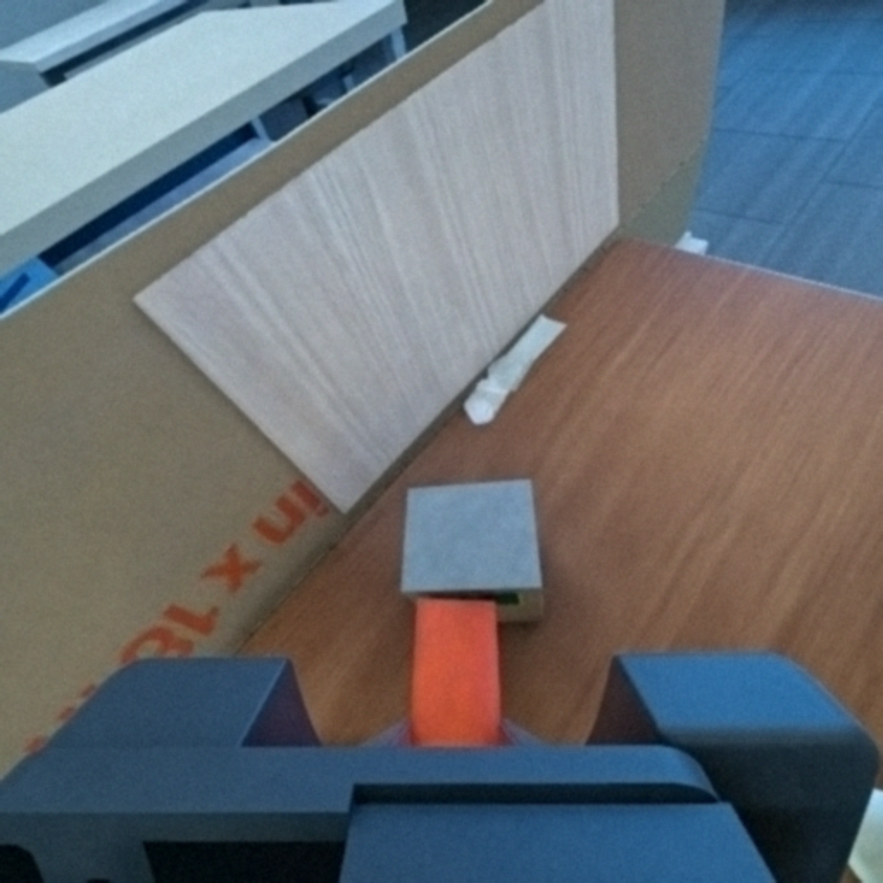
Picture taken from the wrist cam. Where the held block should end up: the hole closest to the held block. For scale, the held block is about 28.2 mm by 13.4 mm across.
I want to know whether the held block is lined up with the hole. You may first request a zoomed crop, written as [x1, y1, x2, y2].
[340, 500, 550, 710]
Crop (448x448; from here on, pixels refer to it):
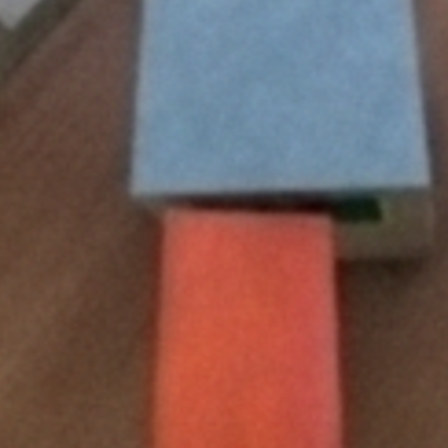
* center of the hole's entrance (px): (288, 212)
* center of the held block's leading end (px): (247, 221)
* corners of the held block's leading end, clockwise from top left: (165, 209), (332, 214), (323, 232), (167, 227)
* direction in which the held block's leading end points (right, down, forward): [0.02, -0.83, 0.55]
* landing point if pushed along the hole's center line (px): (247, 204)

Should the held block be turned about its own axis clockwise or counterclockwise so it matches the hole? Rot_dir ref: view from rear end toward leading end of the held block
counterclockwise

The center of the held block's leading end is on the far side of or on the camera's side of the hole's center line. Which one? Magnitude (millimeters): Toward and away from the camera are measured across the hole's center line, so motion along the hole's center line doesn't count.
Unclear from this view: somewhere between 11.0 mm to the camera's side and 2.0 mm to the far side. A closer look or another angle would help.
